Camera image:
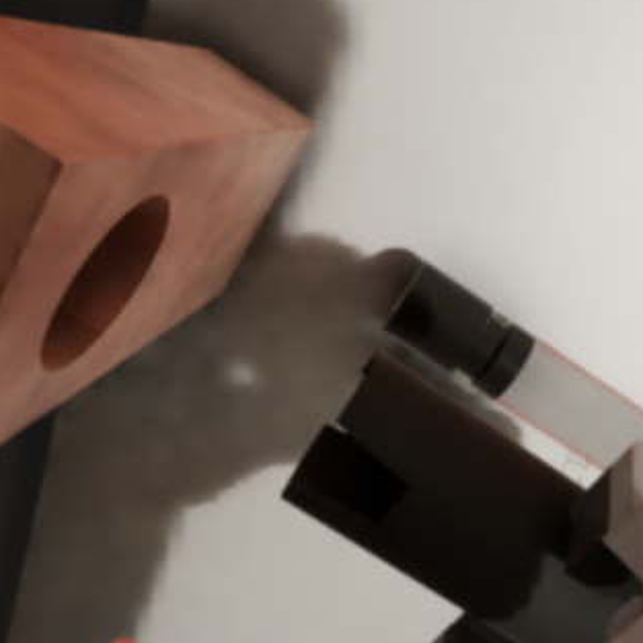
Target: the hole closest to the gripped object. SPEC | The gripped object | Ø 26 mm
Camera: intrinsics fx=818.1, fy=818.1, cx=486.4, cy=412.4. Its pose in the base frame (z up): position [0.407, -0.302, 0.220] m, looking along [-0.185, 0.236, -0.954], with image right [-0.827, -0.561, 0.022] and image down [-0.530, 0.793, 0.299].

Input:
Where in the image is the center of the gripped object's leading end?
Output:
(329, 422)

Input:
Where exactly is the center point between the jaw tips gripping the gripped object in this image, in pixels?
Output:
(568, 562)

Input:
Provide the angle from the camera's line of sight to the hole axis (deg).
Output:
75

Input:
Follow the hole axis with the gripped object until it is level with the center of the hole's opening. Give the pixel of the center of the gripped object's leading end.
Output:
(114, 290)

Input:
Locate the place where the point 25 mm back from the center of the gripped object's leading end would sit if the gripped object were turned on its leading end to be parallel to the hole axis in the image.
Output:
(470, 508)

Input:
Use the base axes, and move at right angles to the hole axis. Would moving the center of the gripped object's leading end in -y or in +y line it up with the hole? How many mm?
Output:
1.9 mm -y

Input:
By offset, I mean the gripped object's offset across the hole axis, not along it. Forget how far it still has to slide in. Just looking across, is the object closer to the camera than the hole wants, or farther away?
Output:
farther away

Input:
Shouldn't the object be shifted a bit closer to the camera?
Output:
Yes

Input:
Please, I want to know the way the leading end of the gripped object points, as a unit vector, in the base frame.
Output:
[1.00, -0.03, 0.00]

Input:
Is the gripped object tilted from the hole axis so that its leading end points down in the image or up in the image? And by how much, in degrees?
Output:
1° up

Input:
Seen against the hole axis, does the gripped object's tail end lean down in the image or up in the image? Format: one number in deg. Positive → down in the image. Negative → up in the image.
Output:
1

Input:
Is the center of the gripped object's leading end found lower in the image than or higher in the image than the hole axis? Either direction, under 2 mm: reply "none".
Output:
none

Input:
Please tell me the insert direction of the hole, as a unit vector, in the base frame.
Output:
[1.00, 0.00, 0.00]

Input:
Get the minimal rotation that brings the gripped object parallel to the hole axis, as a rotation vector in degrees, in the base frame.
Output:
[0, 0, 1]
